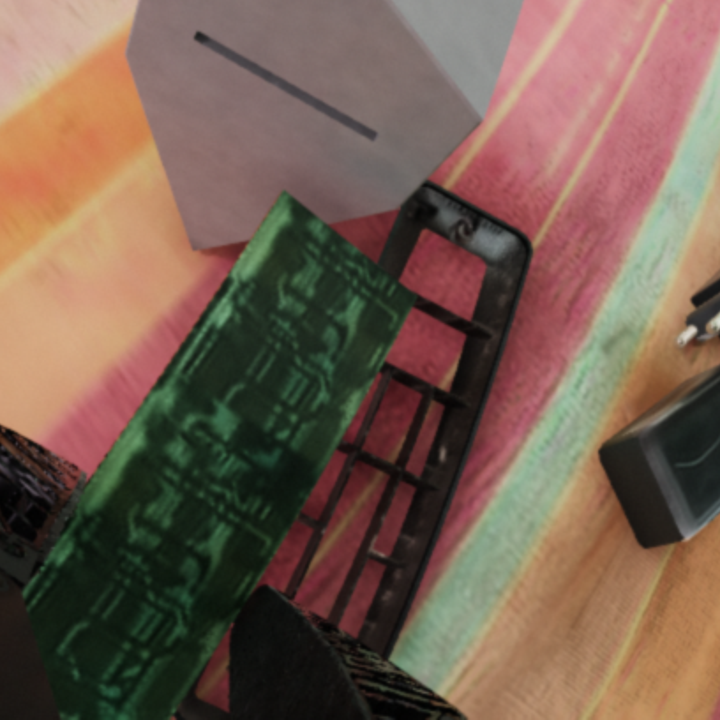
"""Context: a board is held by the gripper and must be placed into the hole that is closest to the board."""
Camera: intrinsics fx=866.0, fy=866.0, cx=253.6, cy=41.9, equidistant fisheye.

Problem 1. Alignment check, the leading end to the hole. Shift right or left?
left
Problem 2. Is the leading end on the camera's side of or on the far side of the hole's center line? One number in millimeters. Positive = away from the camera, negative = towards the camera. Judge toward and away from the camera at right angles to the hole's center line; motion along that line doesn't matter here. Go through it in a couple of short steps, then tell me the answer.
Leading end at (351,245), hole at (286,86)
Gap along the axis ≈ 10.0 mm
Pushed straight in, it lands at (367,209)
Its miss has a component of 74.0 px away from the camera
Scale that way ≈ 2.6 px/mm
Offset = 74.0 / 2.6 = 28.5 mm
So: 28.5
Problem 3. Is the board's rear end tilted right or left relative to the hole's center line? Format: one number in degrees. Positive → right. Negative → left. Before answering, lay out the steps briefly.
Leading end at (351,245)
50 mm back along its center line: (237,437)
If it were straight, that would be at (256,444)
The difference has a component of 19.1 px left
At about 5.06 px/mm, that's 19.1 / 5.06 = 3.8 mm
Its rear end leans asin(3.8 / 50) = 4° that way, so its leading end points right
So: -4
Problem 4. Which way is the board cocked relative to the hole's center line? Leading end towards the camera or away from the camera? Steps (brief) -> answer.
If it were straight, the board would be seen about 61° from end-on
It's seen about 64° from end-on
Its rear end leans 64 - 61 = 3° away from the camera, so its leading end points towards the camera
So: towards
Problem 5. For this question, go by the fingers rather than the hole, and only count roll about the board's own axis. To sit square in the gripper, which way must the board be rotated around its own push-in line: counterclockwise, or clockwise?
It must be rotated counterclockwise, by 9 degrees.
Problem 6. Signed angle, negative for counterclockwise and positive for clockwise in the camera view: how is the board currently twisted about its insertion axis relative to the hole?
13°
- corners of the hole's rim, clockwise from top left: (197,30), (380,134), (374,142), (193,39)
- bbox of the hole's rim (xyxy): [193, 30, 380, 142]
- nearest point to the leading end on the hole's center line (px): (265,122)
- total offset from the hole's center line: 39.5 mm
